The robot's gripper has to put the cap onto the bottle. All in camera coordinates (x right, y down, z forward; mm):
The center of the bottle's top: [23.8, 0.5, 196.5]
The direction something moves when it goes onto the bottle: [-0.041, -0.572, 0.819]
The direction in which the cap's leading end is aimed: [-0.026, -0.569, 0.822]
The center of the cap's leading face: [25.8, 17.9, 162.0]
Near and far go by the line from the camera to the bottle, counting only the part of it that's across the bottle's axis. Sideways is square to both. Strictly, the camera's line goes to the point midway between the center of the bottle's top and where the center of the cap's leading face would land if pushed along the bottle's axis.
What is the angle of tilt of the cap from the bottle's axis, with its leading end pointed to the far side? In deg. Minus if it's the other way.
0.5
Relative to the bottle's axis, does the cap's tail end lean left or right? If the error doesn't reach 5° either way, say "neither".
neither
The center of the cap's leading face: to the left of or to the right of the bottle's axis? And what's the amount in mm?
1.9 mm right
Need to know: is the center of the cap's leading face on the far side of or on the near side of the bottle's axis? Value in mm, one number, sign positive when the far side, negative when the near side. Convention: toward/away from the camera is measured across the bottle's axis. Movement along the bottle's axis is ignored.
-5.2
